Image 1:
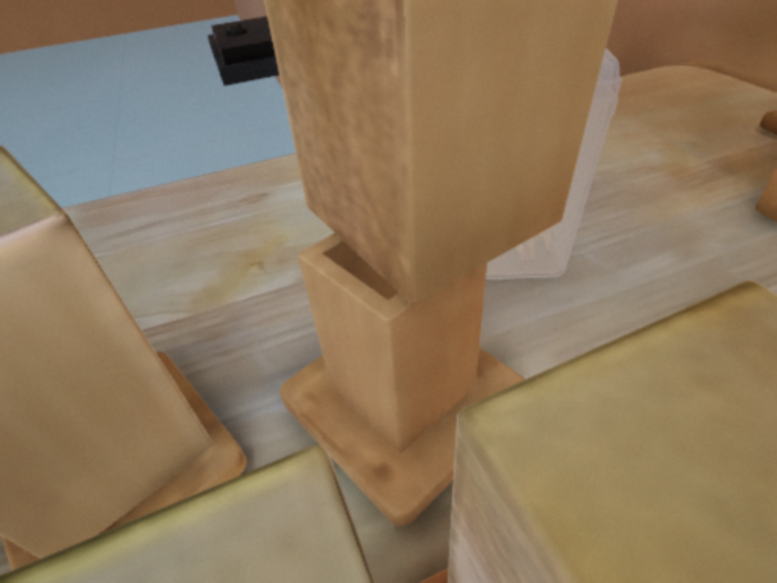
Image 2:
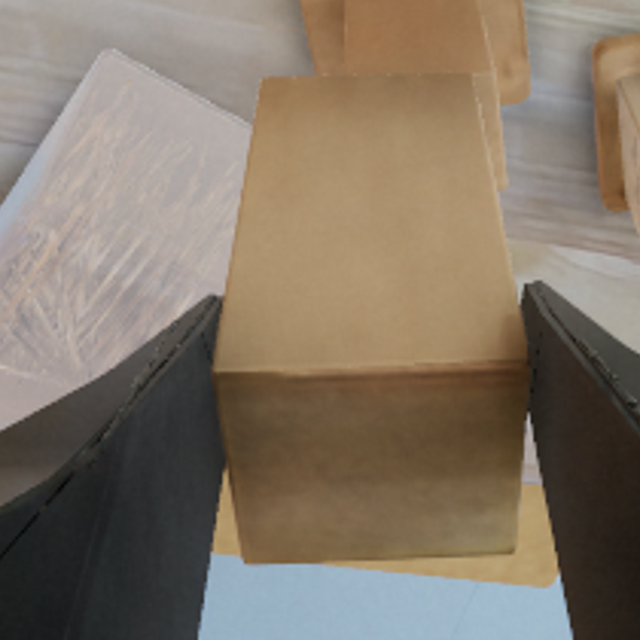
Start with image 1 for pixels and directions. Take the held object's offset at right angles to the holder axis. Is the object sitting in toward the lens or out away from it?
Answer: out
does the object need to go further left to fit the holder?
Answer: yes
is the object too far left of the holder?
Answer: no
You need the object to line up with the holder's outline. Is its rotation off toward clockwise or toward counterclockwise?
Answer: It's off toward clockwise.
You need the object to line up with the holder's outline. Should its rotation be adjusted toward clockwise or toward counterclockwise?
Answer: It should be adjusted toward counterclockwise.
